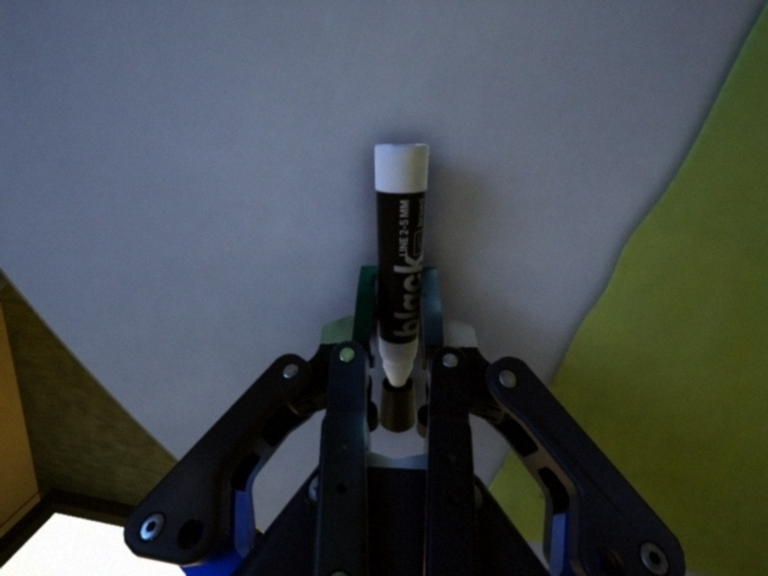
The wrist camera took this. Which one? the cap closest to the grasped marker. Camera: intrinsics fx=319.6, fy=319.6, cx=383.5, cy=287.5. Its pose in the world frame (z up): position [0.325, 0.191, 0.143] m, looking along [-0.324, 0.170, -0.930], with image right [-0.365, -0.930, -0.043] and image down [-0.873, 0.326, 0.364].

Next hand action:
Swing the grasped marker's tail end 4° further from the camera, pivoting on its leading end. Move the grasped marker 1.6 mm further from the camera. Then push it straight in.

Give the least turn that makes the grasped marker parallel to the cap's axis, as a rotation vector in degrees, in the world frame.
[2, 4, 0]

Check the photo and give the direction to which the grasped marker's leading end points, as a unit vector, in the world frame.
[-0.93, 0.36, -0.07]

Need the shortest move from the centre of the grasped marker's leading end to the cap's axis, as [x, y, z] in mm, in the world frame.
[-0.1, -0.1, -1.6]

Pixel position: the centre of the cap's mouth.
(397, 383)

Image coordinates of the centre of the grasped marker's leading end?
(397, 381)

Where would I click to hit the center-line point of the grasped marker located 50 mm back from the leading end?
(398, 290)

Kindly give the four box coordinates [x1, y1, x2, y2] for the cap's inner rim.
[383, 374, 412, 393]

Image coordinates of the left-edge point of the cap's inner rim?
(383, 383)

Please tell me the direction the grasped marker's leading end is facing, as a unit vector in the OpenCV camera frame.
[0.01, 0.90, 0.43]

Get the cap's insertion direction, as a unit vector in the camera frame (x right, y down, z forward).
[0.01, 0.93, 0.36]

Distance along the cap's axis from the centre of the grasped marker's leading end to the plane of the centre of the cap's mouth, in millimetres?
2.7 mm

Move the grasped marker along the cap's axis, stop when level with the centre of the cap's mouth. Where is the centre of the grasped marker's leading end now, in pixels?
(397, 385)

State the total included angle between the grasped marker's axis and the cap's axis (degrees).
4°
